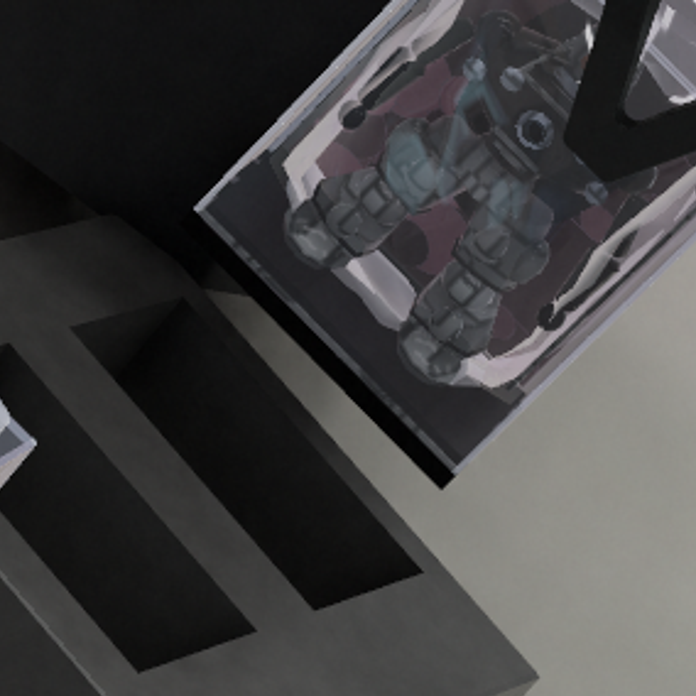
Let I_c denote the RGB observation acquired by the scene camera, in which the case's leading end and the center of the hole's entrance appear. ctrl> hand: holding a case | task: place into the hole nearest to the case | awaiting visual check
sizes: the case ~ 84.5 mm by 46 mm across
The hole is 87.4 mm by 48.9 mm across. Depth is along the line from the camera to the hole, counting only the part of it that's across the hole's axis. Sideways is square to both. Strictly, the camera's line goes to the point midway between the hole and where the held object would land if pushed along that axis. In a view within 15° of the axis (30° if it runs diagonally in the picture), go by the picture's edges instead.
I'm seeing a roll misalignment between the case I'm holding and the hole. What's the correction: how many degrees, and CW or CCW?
13° CW

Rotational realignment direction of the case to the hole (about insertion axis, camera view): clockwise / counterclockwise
clockwise

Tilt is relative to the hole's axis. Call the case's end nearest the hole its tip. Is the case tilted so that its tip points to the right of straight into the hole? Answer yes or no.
no

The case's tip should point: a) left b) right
b

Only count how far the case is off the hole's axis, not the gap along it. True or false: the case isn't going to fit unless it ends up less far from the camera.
True

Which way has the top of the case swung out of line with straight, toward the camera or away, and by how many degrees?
Toward the camera, 2°

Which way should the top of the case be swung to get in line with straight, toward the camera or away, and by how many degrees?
Away from the camera, 2°
